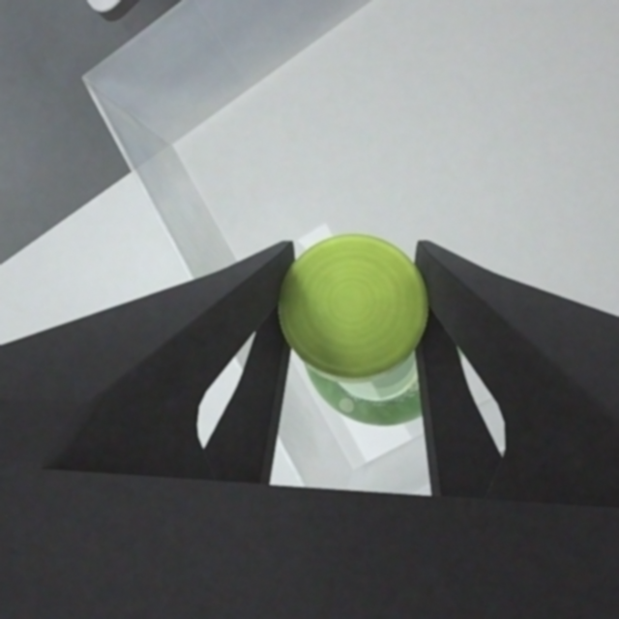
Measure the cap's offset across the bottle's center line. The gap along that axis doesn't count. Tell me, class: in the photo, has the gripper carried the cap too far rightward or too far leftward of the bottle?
It has carried it too far leftward.
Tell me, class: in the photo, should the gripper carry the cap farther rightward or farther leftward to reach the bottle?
It should carry it farther rightward.
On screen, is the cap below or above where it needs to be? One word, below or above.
above
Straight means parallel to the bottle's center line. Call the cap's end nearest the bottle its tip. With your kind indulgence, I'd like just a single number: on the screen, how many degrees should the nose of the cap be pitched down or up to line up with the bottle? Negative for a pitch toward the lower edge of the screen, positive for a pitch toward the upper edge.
+11°
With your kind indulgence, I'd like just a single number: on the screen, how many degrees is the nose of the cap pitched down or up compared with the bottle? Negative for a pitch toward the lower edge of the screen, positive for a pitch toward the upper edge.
-11°
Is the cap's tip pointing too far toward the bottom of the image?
Yes
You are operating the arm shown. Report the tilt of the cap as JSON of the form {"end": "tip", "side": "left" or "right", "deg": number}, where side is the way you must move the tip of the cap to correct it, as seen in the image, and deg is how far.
{"end": "tip", "side": "right", "deg": 5}
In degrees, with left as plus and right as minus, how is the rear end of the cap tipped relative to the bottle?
-5°
